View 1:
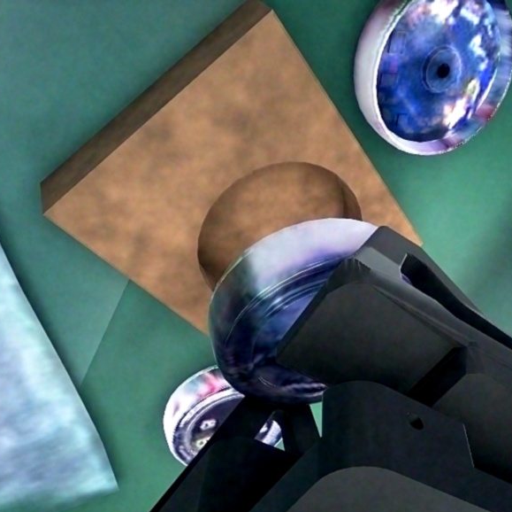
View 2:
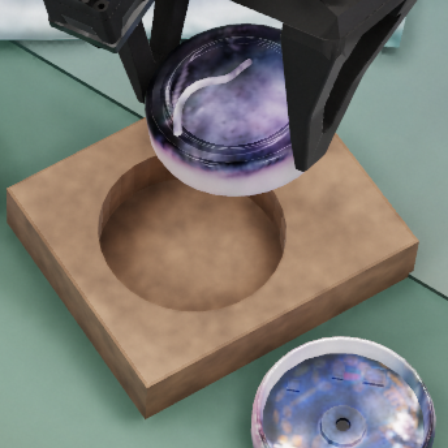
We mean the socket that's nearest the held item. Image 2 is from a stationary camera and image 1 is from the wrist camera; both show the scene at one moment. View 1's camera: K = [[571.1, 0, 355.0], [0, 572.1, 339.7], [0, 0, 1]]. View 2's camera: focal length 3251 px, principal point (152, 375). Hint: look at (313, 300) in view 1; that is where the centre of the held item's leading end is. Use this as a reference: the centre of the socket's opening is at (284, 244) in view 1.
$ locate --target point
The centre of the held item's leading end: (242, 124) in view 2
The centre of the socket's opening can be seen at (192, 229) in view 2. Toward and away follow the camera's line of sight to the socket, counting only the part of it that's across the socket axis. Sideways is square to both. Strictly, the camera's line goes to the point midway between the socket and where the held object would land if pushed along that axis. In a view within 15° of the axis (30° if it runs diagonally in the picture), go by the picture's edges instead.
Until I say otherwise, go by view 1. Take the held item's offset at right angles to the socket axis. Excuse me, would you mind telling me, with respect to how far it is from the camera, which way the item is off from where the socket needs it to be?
Too near the camera

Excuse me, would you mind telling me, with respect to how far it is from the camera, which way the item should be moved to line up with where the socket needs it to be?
Farther from the camera

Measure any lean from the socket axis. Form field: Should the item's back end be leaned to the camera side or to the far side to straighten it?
The back end should be leaned 6.5° to the camera side.

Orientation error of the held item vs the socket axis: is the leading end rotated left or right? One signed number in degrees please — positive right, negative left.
8.4

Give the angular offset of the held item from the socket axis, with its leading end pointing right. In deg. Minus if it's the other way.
8.4

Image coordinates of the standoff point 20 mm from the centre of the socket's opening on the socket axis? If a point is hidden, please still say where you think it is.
(302, 271)

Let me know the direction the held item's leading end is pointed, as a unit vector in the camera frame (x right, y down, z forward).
[-0.32, -0.74, 0.59]

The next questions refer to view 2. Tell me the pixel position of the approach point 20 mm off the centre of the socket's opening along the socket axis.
(194, 200)

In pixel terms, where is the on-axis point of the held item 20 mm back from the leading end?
(236, 88)

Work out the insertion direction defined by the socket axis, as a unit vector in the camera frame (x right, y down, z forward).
[-0.03, 0.48, 0.88]

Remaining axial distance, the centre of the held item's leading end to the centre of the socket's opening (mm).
56 mm

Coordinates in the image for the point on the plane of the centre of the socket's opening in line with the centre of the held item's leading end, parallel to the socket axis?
(234, 209)

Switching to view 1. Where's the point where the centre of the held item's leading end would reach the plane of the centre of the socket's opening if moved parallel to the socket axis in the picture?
(258, 214)
